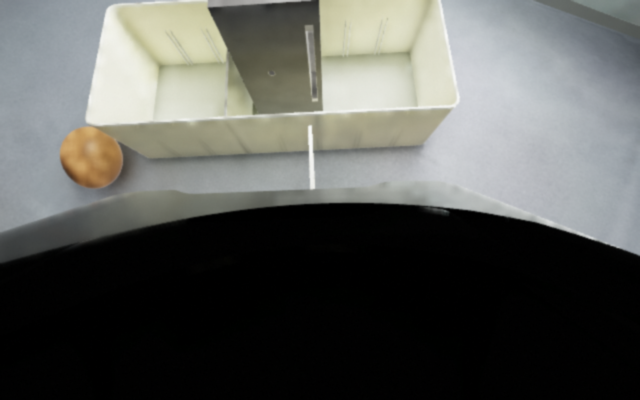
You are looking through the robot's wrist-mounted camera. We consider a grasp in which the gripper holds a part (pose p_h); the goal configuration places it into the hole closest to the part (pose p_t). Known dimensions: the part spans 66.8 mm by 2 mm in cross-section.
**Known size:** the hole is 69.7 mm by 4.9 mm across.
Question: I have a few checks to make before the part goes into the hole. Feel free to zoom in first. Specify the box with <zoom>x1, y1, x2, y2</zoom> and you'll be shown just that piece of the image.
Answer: <zoom>200, 0, 460, 260</zoom>
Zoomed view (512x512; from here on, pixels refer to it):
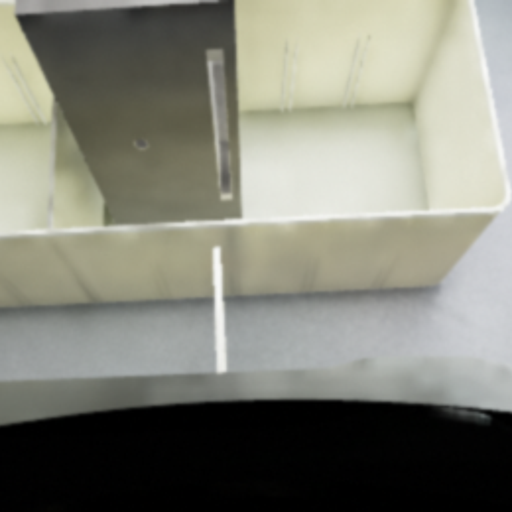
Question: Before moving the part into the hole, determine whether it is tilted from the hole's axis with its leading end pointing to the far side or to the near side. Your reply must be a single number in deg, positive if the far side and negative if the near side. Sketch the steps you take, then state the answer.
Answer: If it were straight, the part would be seen about 66° from end-on
It's seen about 61° from end-on
Its rear end leans 66 - 61 = 5° to the near side, so its leading end points to the far side
Final answer: 5
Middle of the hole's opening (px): x=221, y=139
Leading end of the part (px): x=220, y=302
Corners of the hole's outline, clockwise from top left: x=207, y=61, x=222, y=60, x=231, y=193, x=221, y=194
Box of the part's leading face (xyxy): [213, 247, 224, 341]
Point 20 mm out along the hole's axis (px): x=223, y=183
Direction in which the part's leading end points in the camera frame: [-0.04, -0.95, 0.32]
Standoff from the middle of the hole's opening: 69.4 mm
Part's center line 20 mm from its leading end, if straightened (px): x=222, y=354
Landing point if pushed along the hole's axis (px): x=213, y=140
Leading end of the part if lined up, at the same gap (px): x=229, y=301
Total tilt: 5 degrees
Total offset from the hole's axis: 3.3 mm
